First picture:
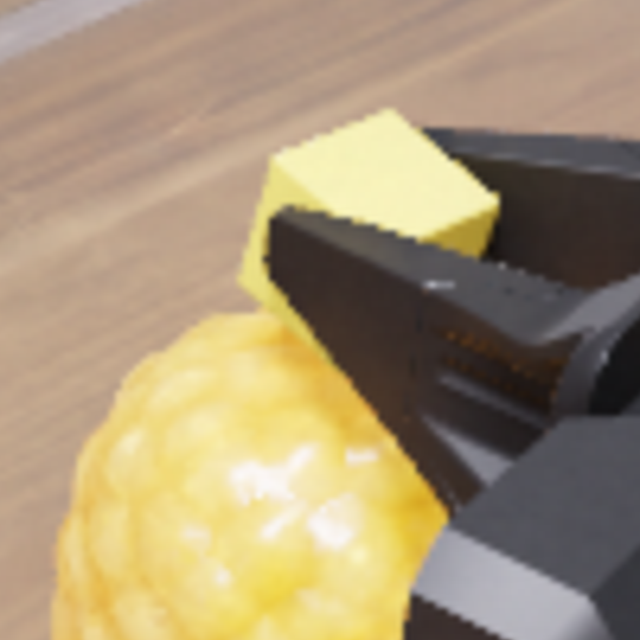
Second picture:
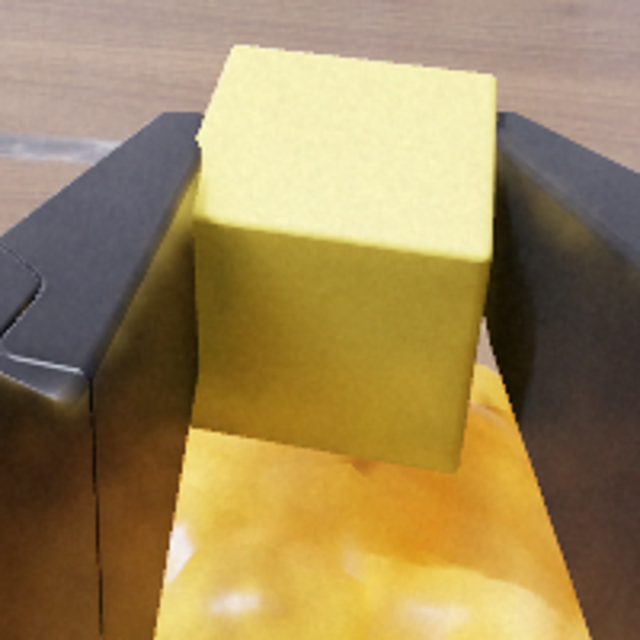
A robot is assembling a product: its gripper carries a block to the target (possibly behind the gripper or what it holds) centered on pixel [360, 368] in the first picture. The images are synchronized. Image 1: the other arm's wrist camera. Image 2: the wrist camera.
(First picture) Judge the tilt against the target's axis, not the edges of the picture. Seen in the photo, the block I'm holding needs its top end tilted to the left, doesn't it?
Yes
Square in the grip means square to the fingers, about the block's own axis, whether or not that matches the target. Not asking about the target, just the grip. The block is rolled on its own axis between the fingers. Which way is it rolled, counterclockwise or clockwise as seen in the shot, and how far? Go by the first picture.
Clockwise, 12°
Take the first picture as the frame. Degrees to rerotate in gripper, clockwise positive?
-12°
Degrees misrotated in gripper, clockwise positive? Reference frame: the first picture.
+12°
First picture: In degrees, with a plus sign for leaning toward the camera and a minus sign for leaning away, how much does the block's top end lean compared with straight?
+6°
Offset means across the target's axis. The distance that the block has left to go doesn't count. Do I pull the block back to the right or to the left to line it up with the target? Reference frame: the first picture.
right
